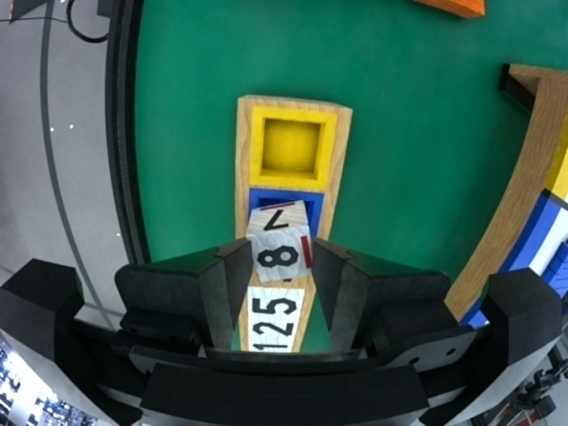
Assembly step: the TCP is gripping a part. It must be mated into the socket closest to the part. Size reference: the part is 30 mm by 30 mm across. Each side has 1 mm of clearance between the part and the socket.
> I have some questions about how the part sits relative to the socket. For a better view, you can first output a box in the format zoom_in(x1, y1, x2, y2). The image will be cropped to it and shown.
zoom_in(210, 170, 330, 290)
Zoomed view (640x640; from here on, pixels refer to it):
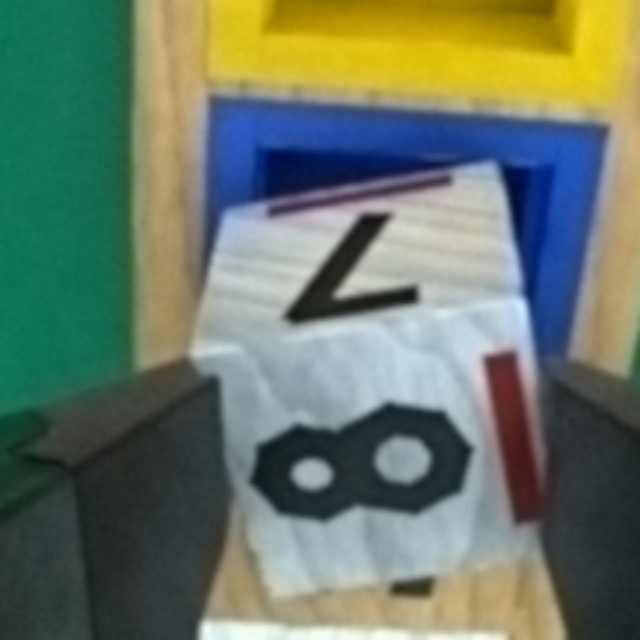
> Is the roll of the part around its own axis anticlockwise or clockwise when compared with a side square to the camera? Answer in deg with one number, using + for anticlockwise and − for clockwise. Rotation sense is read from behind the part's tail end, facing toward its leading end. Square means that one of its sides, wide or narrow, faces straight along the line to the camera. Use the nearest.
11
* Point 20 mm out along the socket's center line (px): [398, 383]
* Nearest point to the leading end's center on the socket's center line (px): [394, 304]
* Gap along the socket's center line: 4.8 mm
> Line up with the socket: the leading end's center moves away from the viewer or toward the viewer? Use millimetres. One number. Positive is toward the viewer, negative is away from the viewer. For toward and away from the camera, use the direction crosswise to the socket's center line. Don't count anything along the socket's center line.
-0.2
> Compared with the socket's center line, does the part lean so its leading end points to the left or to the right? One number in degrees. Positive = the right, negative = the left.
1
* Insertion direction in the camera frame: [-0.03, -0.49, 0.87]
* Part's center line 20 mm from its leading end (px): [386, 402]
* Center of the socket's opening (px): [392, 282]
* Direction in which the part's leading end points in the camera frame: [-0.01, -0.45, 0.89]
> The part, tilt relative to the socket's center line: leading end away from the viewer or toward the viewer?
Away
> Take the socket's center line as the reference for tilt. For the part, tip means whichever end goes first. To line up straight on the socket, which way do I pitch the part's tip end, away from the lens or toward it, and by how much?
Toward the lens, 3°
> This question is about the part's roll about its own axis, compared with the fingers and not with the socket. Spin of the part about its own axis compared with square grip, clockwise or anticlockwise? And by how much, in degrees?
12 degrees anticlockwise
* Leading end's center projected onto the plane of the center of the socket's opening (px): [385, 280]
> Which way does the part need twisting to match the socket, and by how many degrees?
Clockwise, 16°
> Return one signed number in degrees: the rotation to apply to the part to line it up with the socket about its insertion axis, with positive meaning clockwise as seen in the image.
16
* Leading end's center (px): [386, 303]
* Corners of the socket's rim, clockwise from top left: [258, 147], [550, 166], [512, 401], [248, 386]
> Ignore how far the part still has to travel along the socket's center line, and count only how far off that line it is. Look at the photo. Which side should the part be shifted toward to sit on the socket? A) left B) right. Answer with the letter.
B
